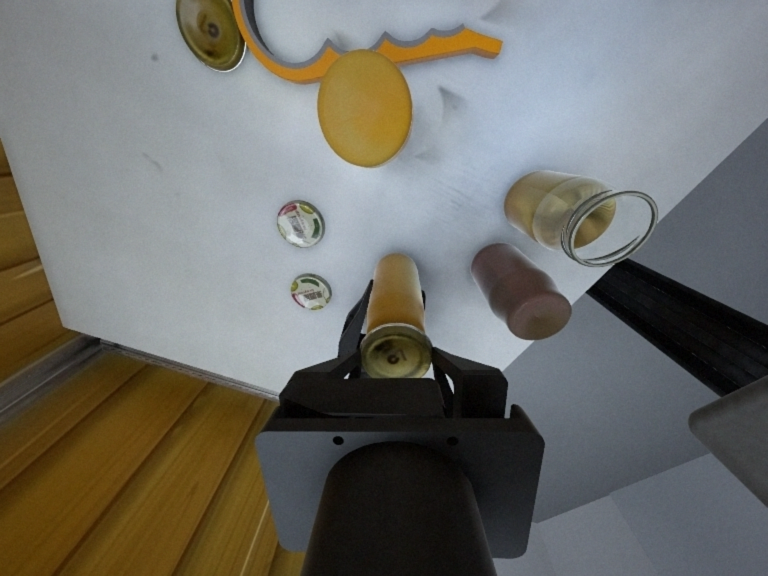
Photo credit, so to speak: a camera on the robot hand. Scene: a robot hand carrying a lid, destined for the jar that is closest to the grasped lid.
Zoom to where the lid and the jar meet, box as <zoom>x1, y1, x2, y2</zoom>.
<zoom>350, 300, 460, 410</zoom>
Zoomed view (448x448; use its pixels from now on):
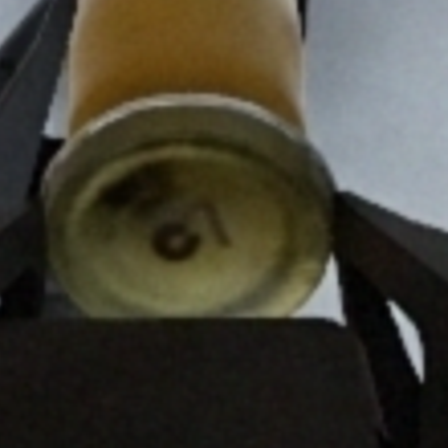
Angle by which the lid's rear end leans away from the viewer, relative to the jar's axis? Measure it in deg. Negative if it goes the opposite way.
-4
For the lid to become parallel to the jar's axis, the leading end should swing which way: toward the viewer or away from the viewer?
Toward
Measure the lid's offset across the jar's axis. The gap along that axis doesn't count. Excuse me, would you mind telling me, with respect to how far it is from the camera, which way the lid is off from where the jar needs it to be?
Too near the camera
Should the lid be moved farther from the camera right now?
Yes
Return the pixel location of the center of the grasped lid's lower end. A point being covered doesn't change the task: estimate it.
(188, 213)
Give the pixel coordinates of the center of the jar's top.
(186, 167)
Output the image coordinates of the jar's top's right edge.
(301, 169)
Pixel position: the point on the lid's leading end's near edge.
(189, 88)
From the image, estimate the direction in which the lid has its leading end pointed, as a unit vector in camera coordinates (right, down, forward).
[0.03, -0.44, 0.90]
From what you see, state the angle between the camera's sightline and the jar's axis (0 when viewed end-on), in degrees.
43°
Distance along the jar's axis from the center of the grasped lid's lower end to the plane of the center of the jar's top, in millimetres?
15.3 mm
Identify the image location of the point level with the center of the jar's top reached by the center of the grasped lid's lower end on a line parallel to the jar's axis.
(188, 159)
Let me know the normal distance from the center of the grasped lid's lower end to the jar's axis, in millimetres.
2.4 mm
